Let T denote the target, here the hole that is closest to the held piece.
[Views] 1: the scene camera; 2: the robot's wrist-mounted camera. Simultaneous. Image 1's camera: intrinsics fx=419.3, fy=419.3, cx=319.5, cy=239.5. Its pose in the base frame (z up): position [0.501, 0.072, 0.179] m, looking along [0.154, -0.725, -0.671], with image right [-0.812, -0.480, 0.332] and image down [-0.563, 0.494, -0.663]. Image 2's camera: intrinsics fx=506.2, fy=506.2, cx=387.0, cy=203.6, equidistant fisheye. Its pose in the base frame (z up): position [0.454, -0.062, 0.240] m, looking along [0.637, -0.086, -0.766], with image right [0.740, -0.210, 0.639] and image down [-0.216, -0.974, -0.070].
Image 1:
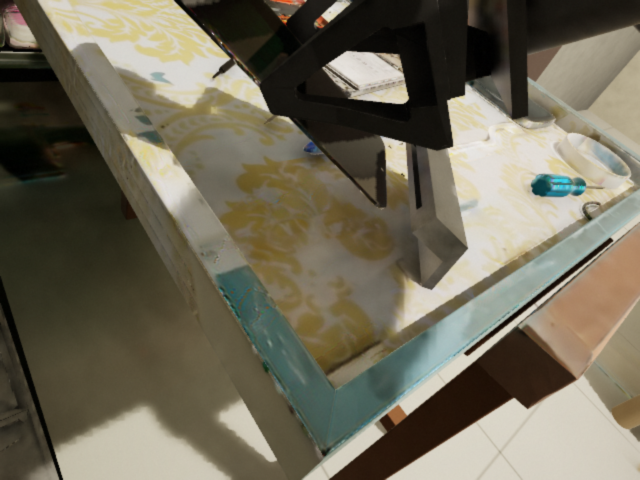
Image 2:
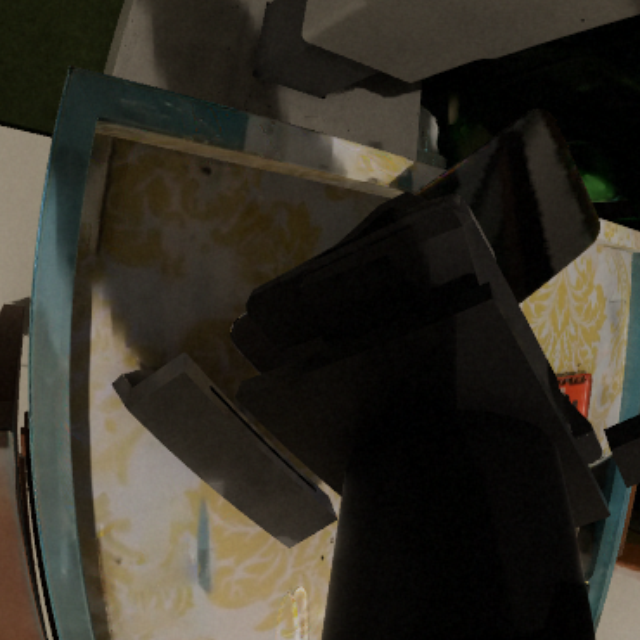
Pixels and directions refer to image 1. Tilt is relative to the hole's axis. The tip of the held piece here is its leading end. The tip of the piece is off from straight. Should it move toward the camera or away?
toward

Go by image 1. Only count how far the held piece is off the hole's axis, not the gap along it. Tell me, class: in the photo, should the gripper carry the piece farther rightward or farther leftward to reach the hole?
It should carry it farther rightward.

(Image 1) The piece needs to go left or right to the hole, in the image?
Right

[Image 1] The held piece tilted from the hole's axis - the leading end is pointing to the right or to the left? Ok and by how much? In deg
3° left

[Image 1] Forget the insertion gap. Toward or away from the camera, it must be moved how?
Away from the camera

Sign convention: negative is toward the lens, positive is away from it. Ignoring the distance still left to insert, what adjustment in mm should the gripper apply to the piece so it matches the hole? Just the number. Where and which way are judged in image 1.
9.0
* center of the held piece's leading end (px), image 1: (385, 175)
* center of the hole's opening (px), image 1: (415, 170)
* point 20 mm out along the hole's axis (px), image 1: (395, 149)
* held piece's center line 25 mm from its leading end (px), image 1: (359, 146)
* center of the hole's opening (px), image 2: (266, 444)
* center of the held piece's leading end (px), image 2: (275, 390)
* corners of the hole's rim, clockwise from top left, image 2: (210, 384), (315, 488), (317, 493), (210, 389)
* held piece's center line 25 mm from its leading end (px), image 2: (322, 358)
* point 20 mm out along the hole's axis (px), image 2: (304, 419)
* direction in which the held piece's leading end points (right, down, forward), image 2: [-0.81, 0.57, -0.10]
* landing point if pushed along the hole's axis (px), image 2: (244, 411)
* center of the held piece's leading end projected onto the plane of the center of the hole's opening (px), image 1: (403, 192)
